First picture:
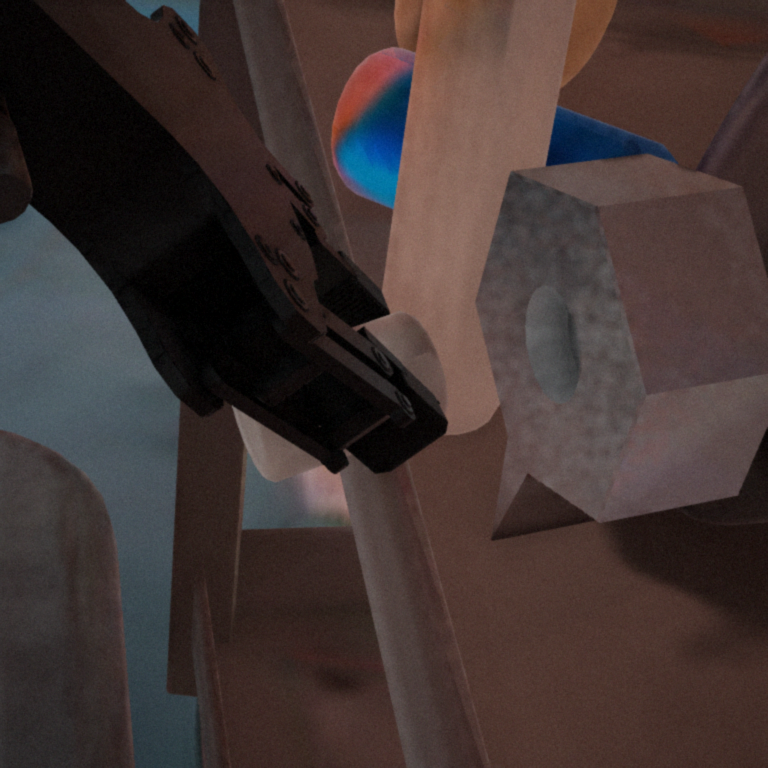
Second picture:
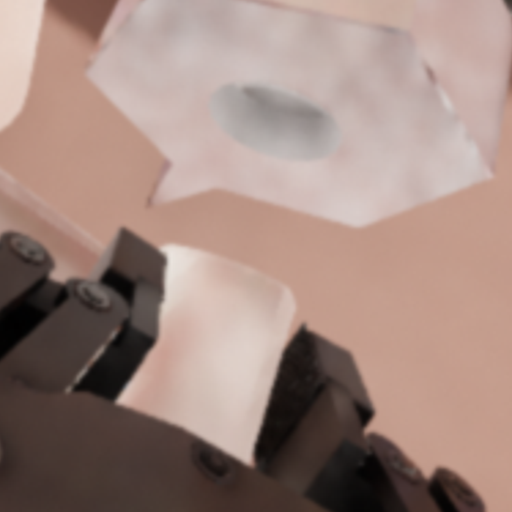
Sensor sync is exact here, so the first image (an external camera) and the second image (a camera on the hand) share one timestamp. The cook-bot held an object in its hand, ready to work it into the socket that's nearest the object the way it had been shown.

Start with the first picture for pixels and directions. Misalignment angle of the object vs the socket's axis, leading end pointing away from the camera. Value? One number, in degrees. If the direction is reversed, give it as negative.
-5
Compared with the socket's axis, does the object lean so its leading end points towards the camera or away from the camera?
towards
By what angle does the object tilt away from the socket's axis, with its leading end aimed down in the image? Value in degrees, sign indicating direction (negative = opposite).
-10
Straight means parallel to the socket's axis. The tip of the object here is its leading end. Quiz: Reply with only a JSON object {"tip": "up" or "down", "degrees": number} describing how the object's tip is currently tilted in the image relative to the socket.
{"tip": "up", "degrees": 10}
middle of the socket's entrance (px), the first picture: (552, 344)
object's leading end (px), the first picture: (424, 365)
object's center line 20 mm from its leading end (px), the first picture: (334, 396)
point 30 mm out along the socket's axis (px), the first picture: (420, 366)
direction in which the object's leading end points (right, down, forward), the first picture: [0.91, -0.32, 0.27]
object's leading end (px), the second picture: (226, 270)
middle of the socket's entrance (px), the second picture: (273, 123)
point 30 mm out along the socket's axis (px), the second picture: (222, 274)
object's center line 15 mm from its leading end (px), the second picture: (195, 363)
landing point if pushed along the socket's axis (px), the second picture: (276, 123)
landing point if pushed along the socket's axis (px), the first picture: (553, 344)
